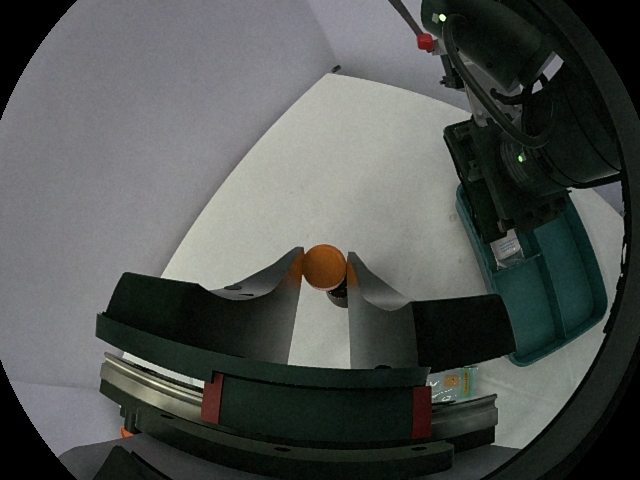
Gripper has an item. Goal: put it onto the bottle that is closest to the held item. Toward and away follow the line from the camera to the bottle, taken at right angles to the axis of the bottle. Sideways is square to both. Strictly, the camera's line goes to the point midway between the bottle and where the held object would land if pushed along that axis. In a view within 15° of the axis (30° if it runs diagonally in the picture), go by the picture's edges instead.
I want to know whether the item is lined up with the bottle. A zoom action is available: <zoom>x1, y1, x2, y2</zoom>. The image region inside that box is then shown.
<zoom>290, 240, 390, 340</zoom>
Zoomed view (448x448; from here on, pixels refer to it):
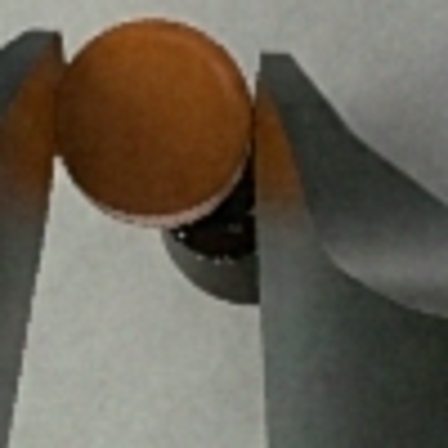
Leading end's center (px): [155, 133]
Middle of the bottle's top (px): [201, 171]
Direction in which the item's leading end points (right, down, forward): [0.05, 0.27, 0.96]
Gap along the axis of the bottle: 29 mm
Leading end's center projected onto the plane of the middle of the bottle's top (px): [215, 165]
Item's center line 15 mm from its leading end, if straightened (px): [115, 112]
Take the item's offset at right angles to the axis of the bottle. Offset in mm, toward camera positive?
2 mm
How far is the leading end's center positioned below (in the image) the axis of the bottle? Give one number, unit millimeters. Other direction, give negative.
-2
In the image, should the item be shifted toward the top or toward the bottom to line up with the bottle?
Toward the bottom
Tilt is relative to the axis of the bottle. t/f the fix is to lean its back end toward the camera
false
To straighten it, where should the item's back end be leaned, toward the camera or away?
It should be leaned away from the camera.
